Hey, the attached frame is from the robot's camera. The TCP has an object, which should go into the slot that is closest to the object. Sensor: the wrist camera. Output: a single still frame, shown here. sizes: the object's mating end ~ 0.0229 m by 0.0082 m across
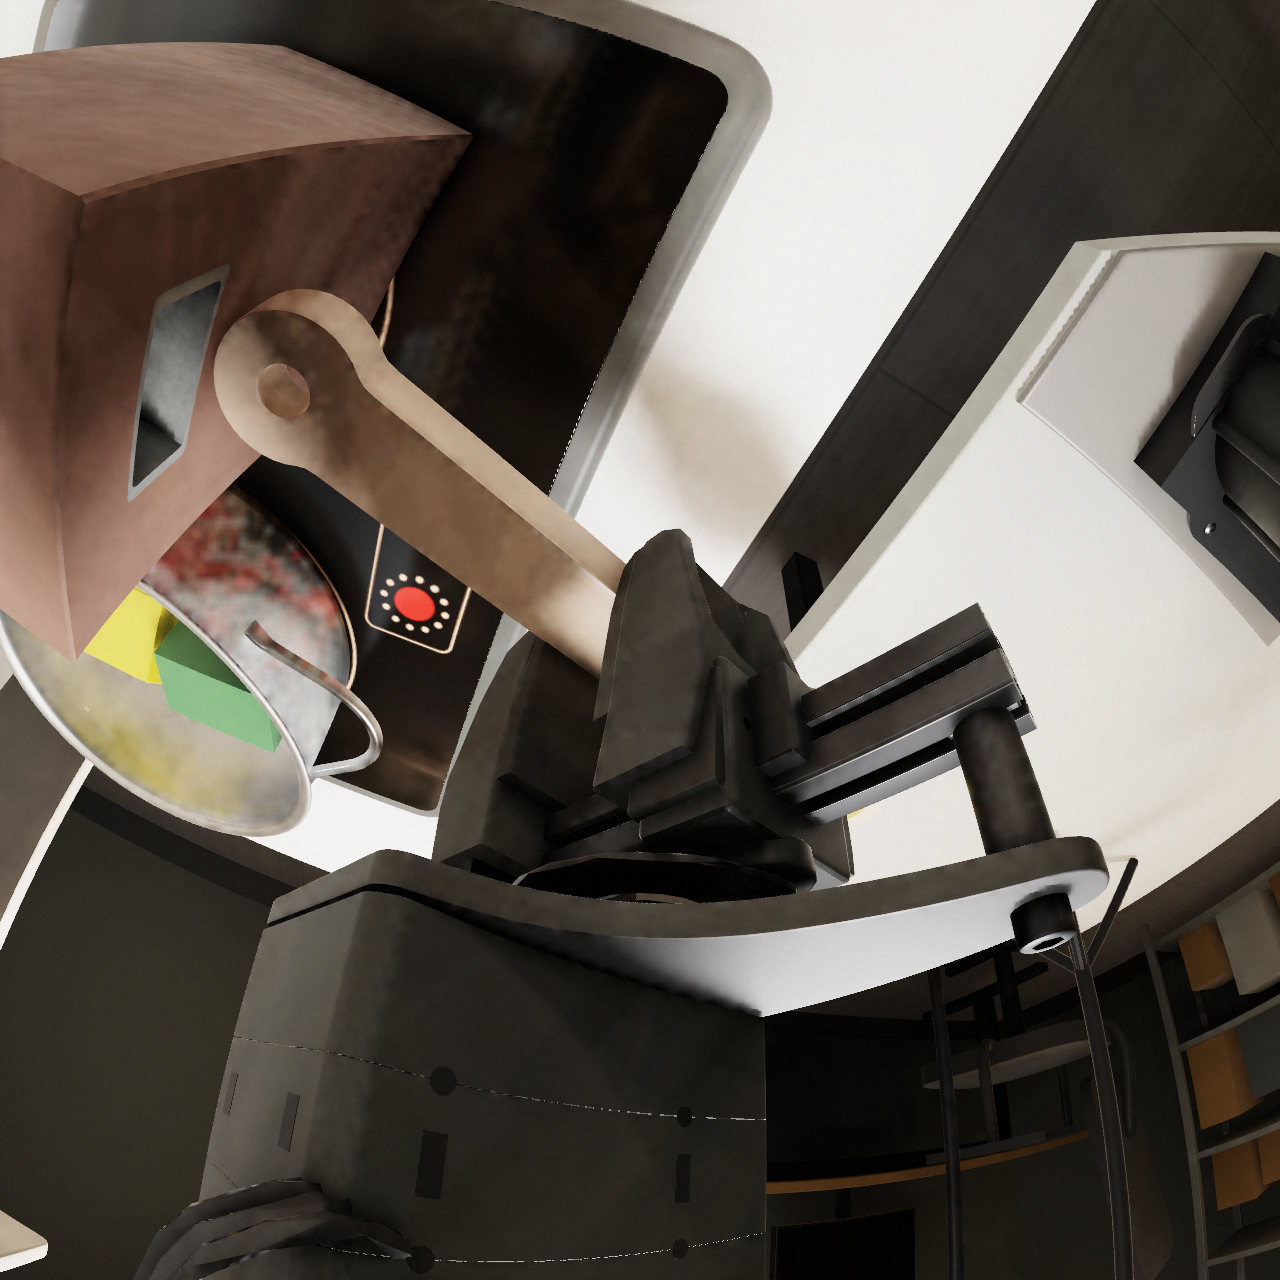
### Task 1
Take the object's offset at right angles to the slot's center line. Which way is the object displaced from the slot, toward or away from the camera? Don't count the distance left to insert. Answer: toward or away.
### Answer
away
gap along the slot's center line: 1 mm

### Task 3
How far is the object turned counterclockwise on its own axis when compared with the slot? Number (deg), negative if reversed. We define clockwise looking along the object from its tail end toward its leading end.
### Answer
1.4
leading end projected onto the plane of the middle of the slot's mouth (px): (232,328)
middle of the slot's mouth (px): (170,387)
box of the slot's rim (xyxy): [131, 278, 223, 490]

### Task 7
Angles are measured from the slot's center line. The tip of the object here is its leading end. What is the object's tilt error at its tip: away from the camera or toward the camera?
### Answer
The tip is off by 10.2° toward the camera.

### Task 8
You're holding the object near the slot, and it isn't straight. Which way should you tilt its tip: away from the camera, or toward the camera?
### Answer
away

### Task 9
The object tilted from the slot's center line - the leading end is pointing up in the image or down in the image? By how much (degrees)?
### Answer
up, 6.4°

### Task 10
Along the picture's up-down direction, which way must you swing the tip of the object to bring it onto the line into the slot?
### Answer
Downward
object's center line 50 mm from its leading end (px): (514,547)

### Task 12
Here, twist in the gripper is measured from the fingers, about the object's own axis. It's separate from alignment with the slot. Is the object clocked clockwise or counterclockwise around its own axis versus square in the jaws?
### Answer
counterclockwise
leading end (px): (235,330)
